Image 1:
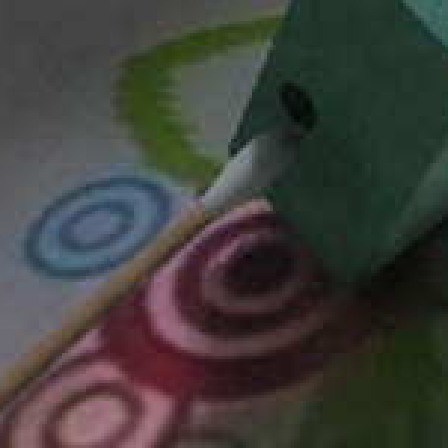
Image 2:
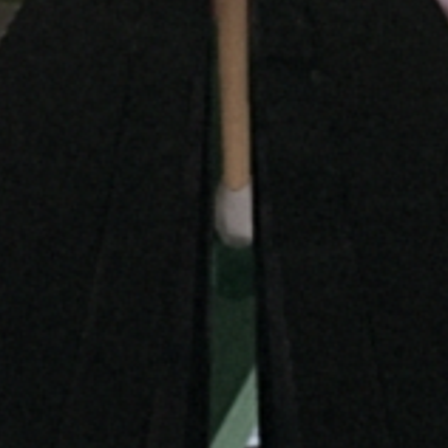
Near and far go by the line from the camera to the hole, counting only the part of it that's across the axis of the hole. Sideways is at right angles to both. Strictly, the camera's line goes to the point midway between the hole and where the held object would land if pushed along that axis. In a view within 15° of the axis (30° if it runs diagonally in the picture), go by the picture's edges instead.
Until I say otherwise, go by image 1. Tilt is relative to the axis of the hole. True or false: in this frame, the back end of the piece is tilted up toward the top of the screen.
False
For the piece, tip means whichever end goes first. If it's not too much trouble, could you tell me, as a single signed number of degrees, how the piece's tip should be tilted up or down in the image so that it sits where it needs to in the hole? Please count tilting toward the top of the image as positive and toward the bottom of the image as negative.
-6°
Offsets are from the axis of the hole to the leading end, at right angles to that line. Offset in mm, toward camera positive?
-1.6 mm
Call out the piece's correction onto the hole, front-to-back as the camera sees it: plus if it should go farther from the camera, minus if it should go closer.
-1.6 mm
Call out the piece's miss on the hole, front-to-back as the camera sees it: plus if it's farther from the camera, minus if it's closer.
+1.6 mm
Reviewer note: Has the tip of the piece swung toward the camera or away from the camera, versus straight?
The tip has swung 4° toward the camera.
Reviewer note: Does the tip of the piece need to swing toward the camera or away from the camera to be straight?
The tip needs to swing 4° away from the camera.
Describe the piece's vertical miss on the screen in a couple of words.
Too far down
